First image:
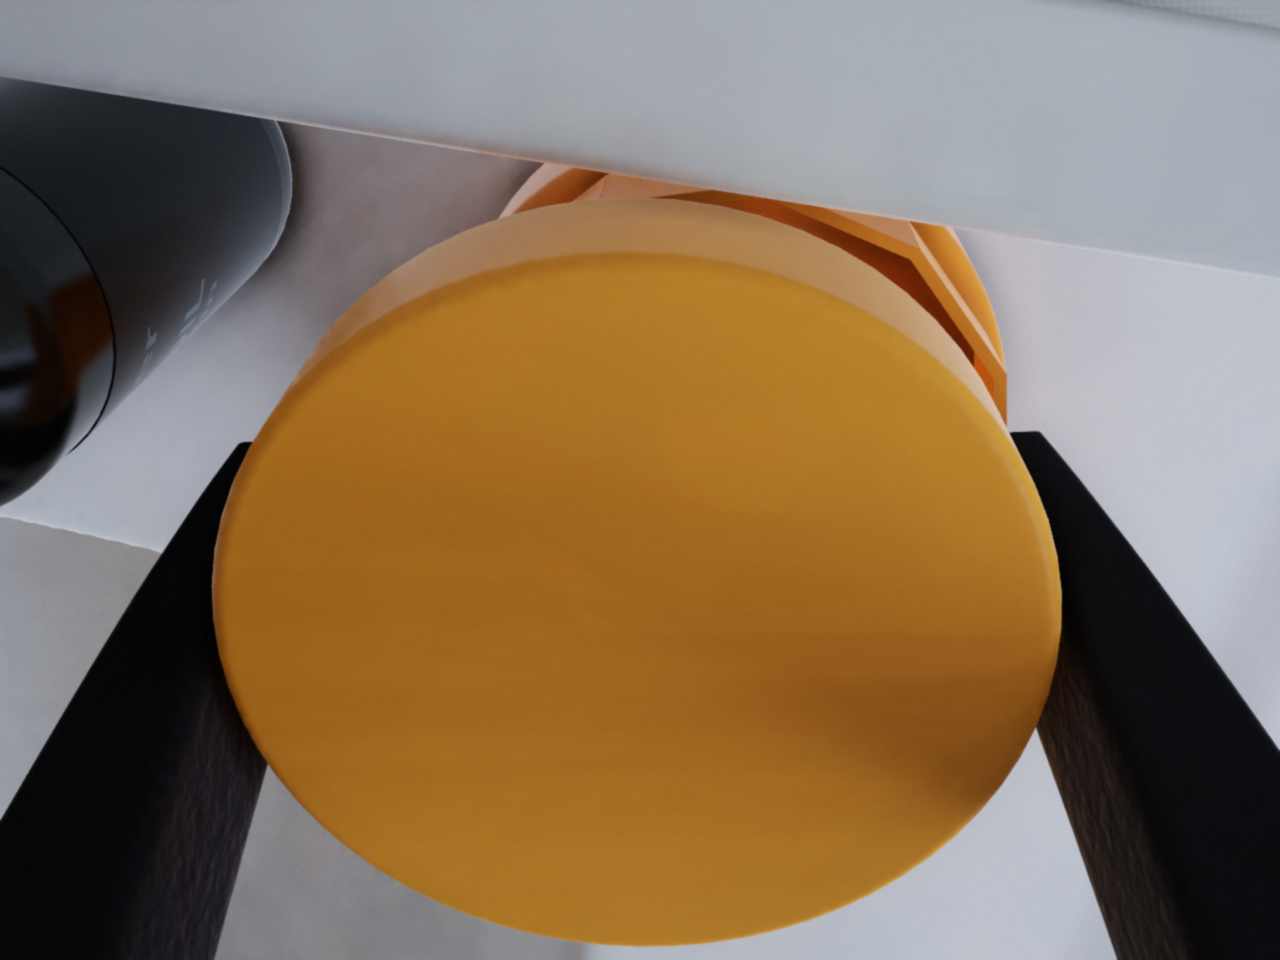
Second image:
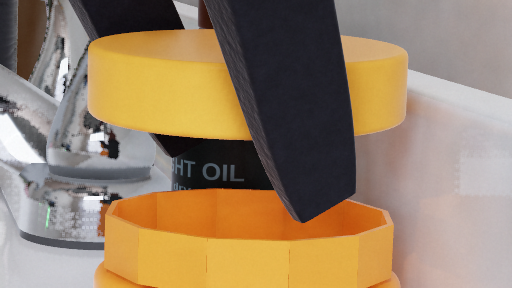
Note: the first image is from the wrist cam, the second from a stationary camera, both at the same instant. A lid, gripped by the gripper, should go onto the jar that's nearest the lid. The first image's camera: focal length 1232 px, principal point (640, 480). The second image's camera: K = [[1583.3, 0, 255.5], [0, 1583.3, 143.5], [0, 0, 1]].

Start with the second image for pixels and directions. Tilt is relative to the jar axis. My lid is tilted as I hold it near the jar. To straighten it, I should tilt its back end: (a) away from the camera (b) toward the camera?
a
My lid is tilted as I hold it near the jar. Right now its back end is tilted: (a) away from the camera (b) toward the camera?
b
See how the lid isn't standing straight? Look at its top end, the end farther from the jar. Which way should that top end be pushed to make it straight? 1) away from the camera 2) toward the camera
1
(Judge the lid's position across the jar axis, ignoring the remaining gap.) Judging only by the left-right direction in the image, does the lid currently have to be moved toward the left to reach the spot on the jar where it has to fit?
No
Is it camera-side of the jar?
No.
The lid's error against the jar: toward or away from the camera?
Away
